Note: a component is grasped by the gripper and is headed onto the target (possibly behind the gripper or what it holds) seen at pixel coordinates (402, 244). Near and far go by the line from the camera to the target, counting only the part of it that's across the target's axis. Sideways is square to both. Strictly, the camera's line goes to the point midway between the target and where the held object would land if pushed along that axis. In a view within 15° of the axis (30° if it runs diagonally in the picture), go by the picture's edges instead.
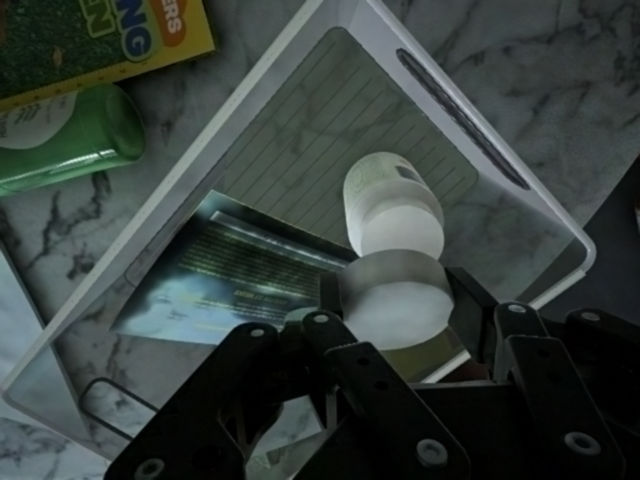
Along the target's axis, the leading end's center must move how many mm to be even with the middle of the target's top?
36.0 mm
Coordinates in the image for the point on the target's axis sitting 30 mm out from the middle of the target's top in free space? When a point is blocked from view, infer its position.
(414, 274)
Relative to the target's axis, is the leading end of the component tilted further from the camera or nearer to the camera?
Nearer
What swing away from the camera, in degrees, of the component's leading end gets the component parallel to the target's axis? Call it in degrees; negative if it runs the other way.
20
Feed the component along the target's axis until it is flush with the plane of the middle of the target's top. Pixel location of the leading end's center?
(378, 249)
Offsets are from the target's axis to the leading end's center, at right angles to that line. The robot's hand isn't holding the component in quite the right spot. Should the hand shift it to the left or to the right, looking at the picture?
It should shift it to the right.
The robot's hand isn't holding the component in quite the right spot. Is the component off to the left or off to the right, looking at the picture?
It's off to the left.
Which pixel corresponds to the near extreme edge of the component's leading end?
(373, 251)
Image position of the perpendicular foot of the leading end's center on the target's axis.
(417, 281)
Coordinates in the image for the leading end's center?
(388, 287)
